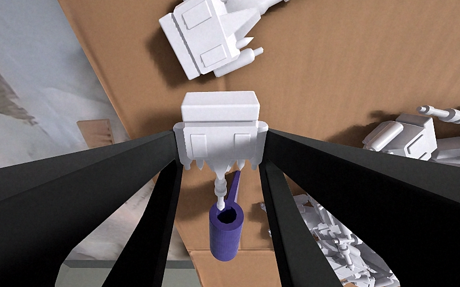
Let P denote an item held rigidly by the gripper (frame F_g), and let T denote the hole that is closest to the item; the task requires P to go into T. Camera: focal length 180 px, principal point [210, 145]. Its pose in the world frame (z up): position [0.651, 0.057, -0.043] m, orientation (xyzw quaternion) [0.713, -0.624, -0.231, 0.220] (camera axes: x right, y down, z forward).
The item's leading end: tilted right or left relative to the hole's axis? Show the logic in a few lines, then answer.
Leading end at [220, 208]
50 mm back along its center line: [220, 134]
If it were straight, that would be at [224, 134]
The difference has a component of 4.2 px left
At about 2.54 px/mm, that's 4.2 / 2.54 = 1.7 mm
Its back end leans asin(1.7 / 50) = 2° that way, so its leading end points right
Answer: right

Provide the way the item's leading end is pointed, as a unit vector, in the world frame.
[-0.99, -0.15, 0.01]

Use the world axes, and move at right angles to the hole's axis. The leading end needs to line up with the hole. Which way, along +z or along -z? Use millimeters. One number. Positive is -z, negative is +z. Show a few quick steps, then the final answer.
Move right ≈ 3.4 mm, along [0.12, -0.99, 0.06]
Move farther from the camera ≈ -0.2 mm, along [0.01, -0.06, -1.00]
z: 3.4 × 0.06 + -0.2 × -1.0 = 0.4 mm
Answer: -0.4
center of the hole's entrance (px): [226, 214]
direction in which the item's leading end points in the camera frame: [0.04, 0.80, 0.60]
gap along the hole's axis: 4.3 mm
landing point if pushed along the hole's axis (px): [220, 213]
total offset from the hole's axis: 3.4 mm
